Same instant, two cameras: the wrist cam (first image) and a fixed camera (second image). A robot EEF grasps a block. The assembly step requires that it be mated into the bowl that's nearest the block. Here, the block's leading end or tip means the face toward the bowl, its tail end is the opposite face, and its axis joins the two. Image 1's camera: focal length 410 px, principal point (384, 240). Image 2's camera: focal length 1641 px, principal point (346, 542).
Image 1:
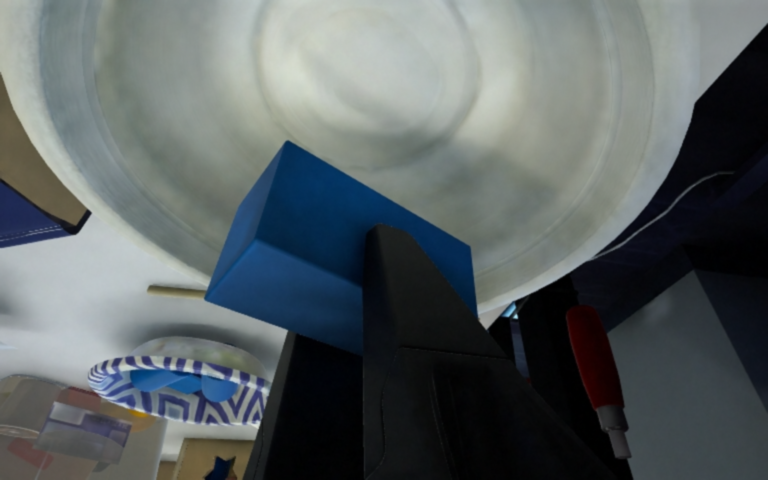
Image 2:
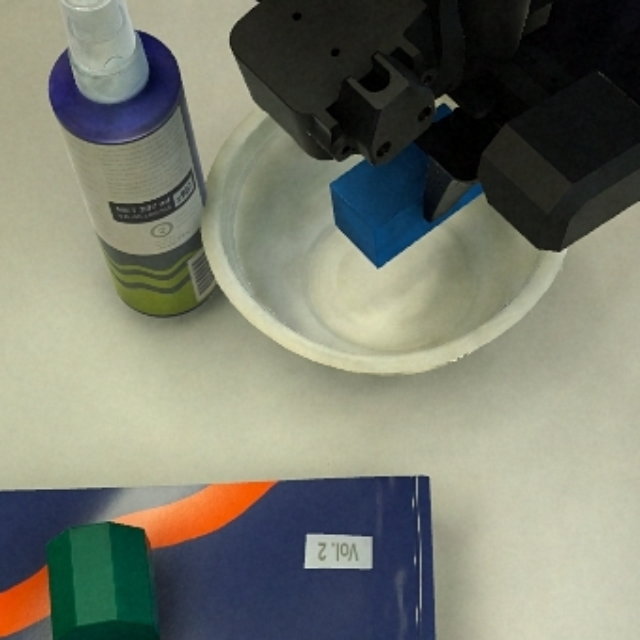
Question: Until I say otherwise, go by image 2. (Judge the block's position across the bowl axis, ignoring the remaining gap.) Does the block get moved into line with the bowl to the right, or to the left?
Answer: left

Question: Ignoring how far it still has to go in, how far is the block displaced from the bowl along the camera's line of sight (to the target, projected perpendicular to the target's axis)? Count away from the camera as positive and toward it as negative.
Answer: -2 mm

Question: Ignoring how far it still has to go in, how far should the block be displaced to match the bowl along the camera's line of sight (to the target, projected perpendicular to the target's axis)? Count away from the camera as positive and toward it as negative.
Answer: +2 mm
